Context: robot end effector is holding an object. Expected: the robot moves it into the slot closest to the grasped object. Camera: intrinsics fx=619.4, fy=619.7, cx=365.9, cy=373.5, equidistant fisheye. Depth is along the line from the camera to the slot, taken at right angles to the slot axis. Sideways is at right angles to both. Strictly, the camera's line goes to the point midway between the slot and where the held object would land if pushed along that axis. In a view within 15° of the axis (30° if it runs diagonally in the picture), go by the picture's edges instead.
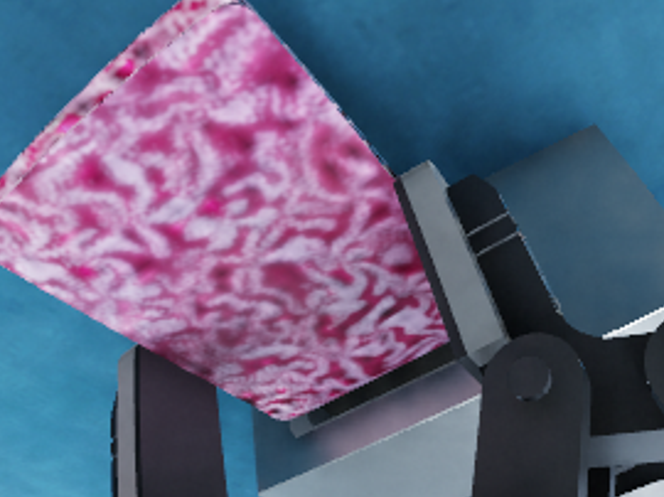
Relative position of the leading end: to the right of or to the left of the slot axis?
Left
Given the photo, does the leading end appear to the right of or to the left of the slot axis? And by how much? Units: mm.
Left, 5.4 mm
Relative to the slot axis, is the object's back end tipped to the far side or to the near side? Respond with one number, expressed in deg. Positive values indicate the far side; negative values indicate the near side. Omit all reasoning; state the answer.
-4
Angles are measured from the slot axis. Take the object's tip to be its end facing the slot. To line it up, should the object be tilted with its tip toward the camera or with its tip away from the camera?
Tilt it 4° with its tip toward the camera.
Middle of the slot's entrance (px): (414, 362)
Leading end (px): (383, 363)
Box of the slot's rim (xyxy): [305, 292, 538, 428]
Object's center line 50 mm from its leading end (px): (239, 251)
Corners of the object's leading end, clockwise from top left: (286, 401), (486, 297), (494, 318), (290, 422)
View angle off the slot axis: 40°
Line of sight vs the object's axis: 38°
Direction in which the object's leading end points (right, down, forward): [0.51, 0.37, 0.78]
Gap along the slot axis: 7.9 mm
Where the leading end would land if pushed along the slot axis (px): (399, 378)
